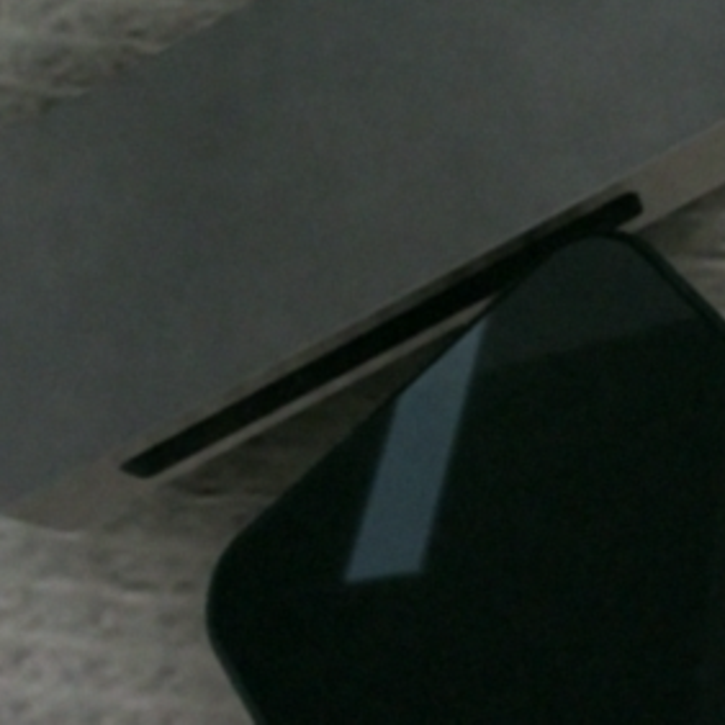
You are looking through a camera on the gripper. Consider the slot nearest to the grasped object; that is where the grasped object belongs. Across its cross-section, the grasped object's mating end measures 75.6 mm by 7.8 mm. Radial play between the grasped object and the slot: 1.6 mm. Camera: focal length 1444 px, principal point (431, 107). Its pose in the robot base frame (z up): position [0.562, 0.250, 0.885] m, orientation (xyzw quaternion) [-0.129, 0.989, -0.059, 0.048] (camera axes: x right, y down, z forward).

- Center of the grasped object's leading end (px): (397, 397)
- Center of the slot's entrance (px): (384, 338)
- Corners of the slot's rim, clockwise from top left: (112, 467), (636, 186), (644, 213), (146, 480)
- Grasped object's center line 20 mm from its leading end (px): (485, 512)
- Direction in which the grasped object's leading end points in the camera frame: [-0.56, -0.60, 0.57]
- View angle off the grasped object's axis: 62.8°
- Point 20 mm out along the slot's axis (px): (446, 471)
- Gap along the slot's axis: 8.8 mm
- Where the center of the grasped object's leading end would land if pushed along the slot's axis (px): (371, 339)
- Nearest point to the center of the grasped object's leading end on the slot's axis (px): (410, 395)
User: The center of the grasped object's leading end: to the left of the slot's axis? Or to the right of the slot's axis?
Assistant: Left
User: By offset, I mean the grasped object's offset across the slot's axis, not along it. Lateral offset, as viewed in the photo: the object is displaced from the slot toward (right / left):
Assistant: Left
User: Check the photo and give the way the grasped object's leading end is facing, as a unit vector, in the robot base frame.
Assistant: [0.75, -0.49, -0.44]
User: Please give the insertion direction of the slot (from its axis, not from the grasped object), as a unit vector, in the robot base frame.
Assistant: [0.65, -0.70, -0.30]
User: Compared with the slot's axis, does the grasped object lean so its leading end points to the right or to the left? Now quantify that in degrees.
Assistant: 11.2° left
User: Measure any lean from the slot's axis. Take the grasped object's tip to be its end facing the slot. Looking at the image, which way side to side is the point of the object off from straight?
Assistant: Left
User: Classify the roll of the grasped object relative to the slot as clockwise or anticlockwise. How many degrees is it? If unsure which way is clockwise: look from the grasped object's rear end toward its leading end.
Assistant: 6.0° anticlockwise
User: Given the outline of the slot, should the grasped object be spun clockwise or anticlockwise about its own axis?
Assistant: Clockwise
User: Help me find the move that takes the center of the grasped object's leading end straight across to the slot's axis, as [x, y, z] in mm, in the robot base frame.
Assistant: [-1.4, -0.6, -1.7]
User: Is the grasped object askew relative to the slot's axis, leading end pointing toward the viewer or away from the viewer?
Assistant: Away
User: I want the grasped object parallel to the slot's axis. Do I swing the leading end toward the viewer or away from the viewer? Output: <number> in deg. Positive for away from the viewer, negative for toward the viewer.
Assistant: -10.9
